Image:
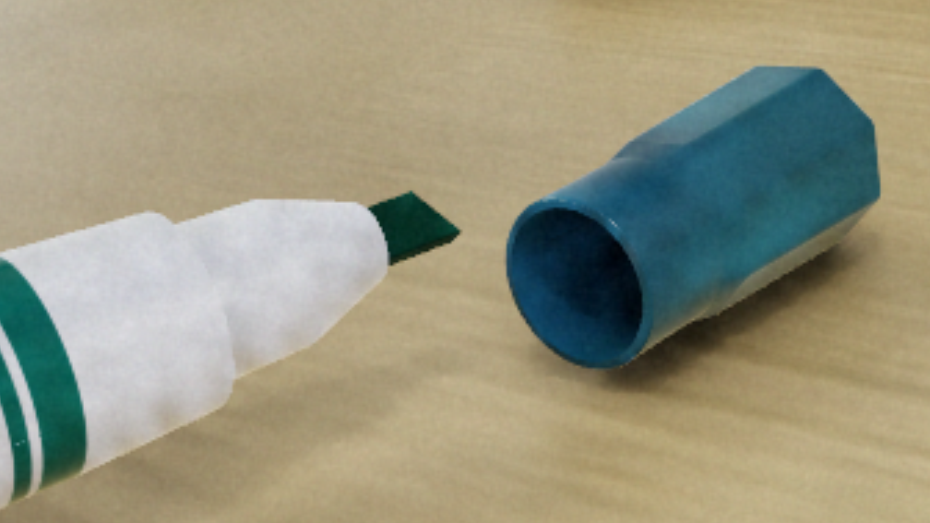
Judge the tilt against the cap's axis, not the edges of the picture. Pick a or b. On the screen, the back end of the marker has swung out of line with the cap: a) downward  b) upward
b
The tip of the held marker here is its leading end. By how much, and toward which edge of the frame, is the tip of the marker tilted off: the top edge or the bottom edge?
6° toward the bottom edge
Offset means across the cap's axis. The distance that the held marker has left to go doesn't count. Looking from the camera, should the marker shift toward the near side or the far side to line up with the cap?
Near side
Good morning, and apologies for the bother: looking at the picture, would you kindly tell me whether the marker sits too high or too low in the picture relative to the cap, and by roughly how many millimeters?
Too high, by 9 mm
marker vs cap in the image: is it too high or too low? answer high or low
high
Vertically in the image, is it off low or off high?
High
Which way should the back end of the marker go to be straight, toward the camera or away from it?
Toward the camera, by 12°.
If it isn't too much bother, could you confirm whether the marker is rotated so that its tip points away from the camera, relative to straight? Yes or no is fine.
No
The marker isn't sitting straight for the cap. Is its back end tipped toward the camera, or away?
Away
